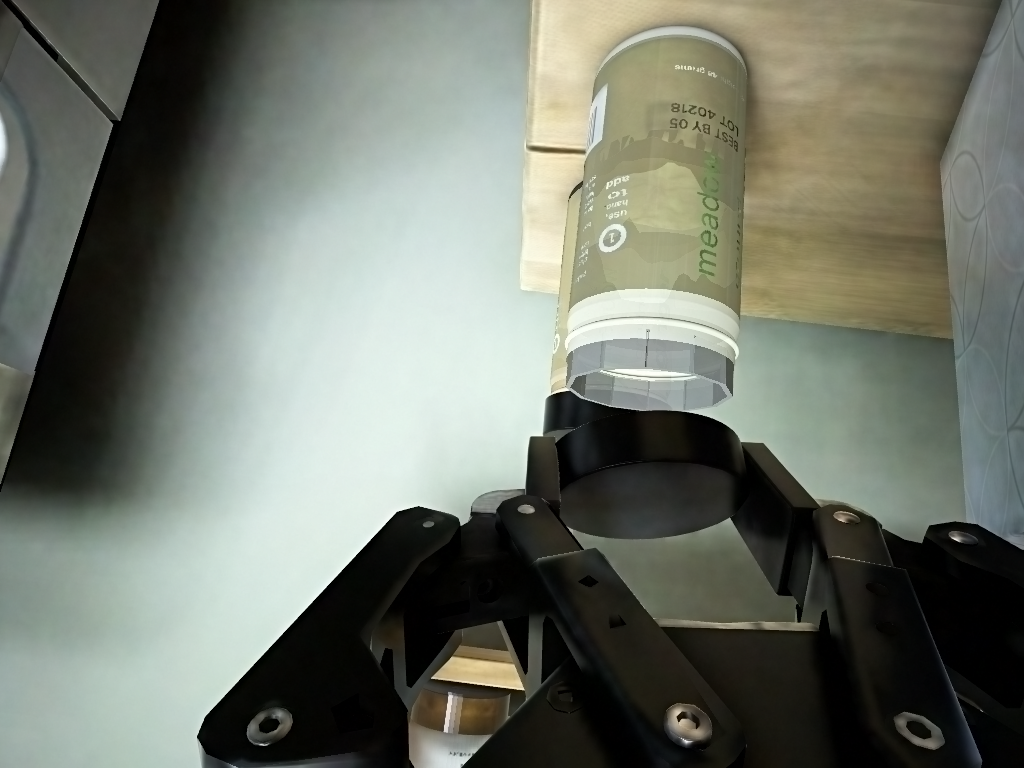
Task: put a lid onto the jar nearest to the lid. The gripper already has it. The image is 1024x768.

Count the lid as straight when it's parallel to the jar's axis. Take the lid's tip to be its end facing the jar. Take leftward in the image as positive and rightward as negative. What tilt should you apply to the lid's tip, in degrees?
-10°
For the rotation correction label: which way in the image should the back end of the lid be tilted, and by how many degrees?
Left, 10°
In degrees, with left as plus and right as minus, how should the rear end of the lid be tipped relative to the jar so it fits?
+10°
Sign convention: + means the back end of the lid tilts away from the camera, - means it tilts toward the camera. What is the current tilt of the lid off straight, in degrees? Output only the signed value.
-18
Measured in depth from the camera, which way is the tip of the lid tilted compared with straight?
Away from the camera
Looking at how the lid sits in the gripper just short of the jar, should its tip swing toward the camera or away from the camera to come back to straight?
Its tip should swing 18° toward the camera.
